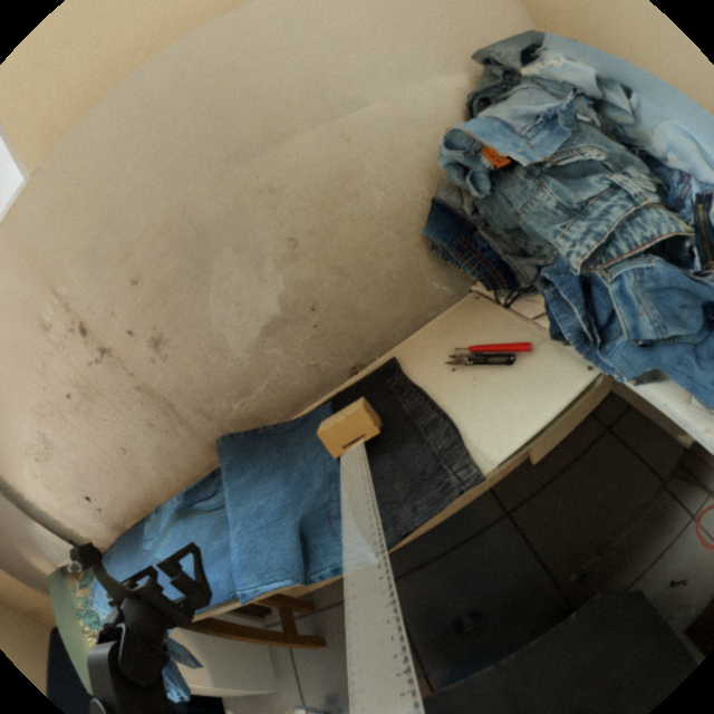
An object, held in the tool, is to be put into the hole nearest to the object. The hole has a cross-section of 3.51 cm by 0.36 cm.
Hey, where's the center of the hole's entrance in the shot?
x=354, y=441
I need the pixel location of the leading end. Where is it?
x=351, y=447
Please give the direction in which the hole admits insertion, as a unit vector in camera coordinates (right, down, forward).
[0.03, -0.11, 0.99]
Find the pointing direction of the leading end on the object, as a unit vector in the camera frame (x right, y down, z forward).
[-0.06, -0.11, 0.99]
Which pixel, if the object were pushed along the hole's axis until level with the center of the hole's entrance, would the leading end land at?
x=353, y=436
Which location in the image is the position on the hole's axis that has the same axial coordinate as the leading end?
x=353, y=452
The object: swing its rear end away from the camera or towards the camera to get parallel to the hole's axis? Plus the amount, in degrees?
Away, 1 deg
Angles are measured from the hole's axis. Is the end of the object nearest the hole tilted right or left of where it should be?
left
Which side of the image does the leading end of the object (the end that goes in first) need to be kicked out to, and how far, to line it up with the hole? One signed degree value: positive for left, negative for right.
-5°
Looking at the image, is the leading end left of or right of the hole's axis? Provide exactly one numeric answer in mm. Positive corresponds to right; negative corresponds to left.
-2
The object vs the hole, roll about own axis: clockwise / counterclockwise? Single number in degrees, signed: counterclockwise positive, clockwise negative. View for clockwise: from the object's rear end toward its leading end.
10
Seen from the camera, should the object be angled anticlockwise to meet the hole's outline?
No
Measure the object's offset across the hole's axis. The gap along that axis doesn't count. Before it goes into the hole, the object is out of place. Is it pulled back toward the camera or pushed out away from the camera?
Pulled back
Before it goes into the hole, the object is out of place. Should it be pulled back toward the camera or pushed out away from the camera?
Pushed out
